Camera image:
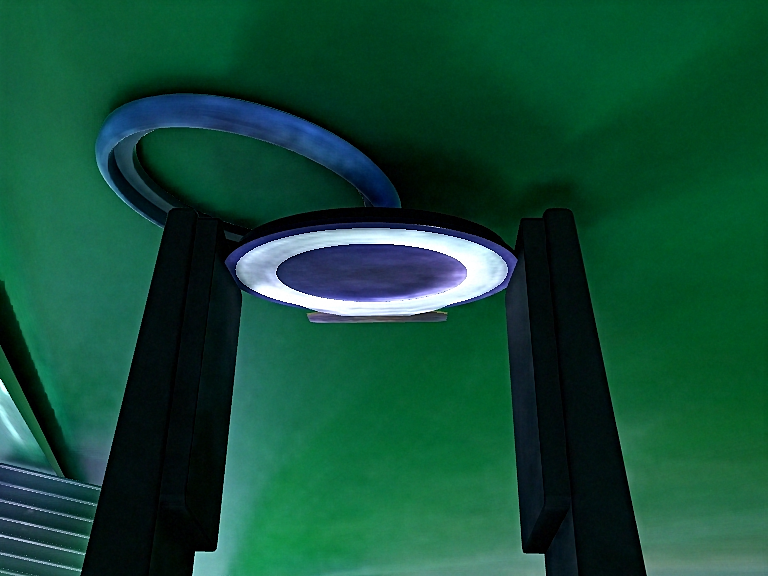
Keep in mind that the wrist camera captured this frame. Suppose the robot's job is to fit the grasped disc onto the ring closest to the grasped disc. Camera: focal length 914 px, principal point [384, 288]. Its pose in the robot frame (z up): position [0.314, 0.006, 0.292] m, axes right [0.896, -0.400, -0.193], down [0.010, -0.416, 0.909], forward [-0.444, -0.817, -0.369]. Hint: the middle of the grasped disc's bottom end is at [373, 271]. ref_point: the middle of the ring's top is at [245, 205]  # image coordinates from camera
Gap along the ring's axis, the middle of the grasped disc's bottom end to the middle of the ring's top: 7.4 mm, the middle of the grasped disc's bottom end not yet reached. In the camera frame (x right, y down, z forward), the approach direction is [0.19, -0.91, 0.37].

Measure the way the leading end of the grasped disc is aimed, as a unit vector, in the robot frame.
[-0.14, 0.16, -0.98]
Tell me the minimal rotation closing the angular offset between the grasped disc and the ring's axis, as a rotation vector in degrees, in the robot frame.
[-9, -8, 0]
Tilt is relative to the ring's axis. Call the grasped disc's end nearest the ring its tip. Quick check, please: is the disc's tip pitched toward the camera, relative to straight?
Yes
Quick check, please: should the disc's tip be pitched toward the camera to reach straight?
No
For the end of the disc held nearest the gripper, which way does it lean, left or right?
right
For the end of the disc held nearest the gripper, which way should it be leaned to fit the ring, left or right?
left
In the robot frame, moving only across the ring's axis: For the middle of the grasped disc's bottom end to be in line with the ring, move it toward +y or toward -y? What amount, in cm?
+y, 0.92 cm
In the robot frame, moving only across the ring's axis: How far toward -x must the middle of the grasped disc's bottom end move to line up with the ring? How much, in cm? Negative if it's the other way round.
2.05
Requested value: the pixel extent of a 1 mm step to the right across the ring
6.3
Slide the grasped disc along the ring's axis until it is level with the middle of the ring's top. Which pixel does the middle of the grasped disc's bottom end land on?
[382, 230]
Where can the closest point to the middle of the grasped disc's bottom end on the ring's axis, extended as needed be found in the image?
[234, 246]
